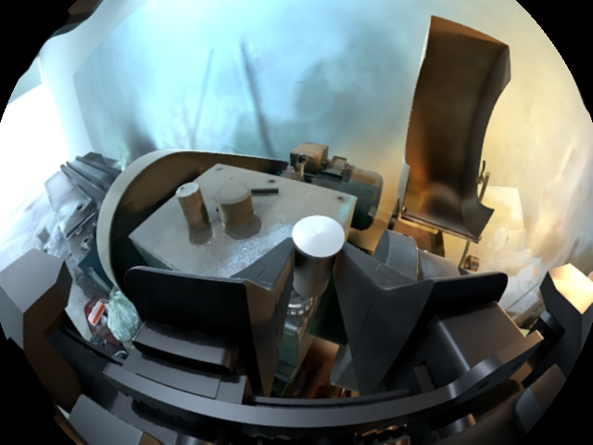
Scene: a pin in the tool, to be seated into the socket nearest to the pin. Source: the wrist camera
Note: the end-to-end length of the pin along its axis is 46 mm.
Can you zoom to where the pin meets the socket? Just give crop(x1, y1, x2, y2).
crop(240, 190, 380, 330)
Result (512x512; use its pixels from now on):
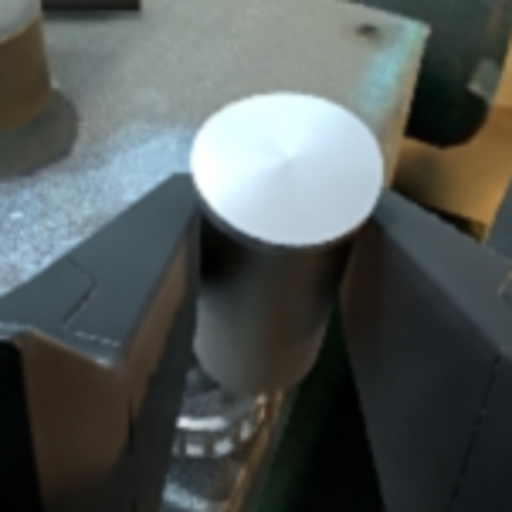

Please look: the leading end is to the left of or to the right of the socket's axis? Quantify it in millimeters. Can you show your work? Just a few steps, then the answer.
Leading end at [256, 339], socket at [198, 366]
Gap along the axis ≈ 12.2 mm
Pushed straight in, it lands at [252, 375]
Its miss has a component of 54.4 px to the right
Scale that way ≈ 5.84 px/mm
Offset = 54.4 / 5.84 = 9.3 mm
Answer: right, 9.3 mm

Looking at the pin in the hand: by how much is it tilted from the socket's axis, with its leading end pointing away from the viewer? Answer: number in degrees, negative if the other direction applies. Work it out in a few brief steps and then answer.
Leading end at [256, 339]
30 mm back along its center line: [274, 237]
If it were straight, that would be at [268, 220]
The difference has a component of 16.6 px toward the viewer
At about 6.06 px/mm, that's 16.6 / 6.06 = 2.7 mm
Its rear end leans asin(2.7 / 30) = 5° that way, so its leading end points away from the viewer
Answer: 5

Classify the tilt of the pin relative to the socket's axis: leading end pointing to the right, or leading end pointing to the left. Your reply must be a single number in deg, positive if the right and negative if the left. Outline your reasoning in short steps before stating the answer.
Leading end at [256, 339]
30 mm back along its center line: [274, 237]
If it were straight, that would be at [268, 220]
The difference has a component of 6.1 px to the right
At about 7.8 px/mm, that's 6.1 / 7.8 = 0.8 mm
Its rear end leans asin(0.8 / 30) = 2° that way, so its leading end points to the left
Answer: -2
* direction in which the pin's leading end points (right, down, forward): [-0.03, 0.66, 0.75]
